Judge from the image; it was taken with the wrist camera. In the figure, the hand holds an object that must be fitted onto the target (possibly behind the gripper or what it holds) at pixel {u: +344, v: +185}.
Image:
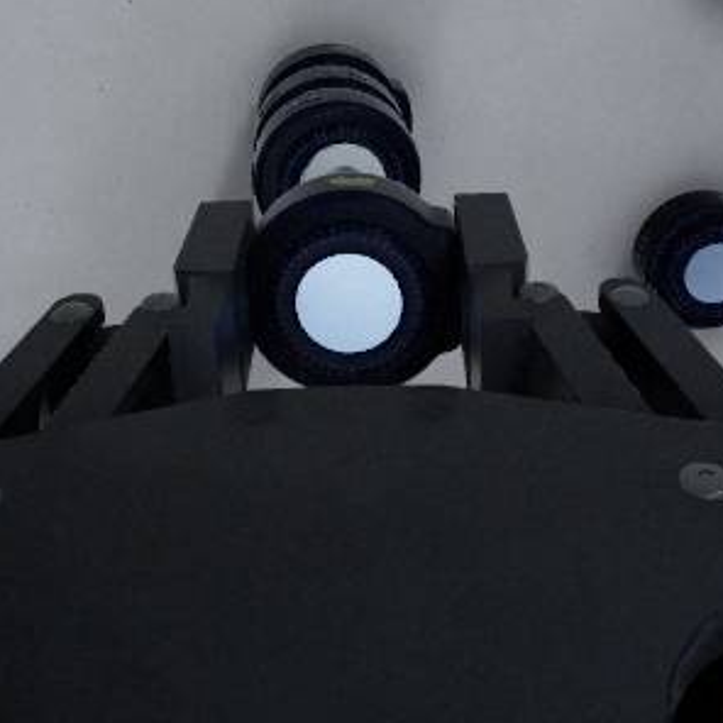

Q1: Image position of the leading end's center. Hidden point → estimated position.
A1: [357, 270]
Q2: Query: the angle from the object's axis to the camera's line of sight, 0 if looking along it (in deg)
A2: 20.6
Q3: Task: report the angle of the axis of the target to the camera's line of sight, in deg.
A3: 20.5
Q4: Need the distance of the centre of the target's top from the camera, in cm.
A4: 19.1 cm
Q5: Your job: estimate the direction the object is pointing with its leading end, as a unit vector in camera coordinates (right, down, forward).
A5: [0.01, -0.27, 0.96]
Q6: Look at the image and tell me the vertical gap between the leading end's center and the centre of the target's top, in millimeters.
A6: 35.3
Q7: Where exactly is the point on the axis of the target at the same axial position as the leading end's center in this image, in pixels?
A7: [363, 271]
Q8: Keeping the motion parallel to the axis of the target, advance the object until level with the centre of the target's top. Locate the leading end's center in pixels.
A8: [340, 184]
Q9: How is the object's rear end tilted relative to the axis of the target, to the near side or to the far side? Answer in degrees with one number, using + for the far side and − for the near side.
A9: -5.0
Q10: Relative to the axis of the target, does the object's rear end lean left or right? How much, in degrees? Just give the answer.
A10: 5.3° left
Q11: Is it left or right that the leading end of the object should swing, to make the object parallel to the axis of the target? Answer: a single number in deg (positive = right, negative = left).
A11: -5.3
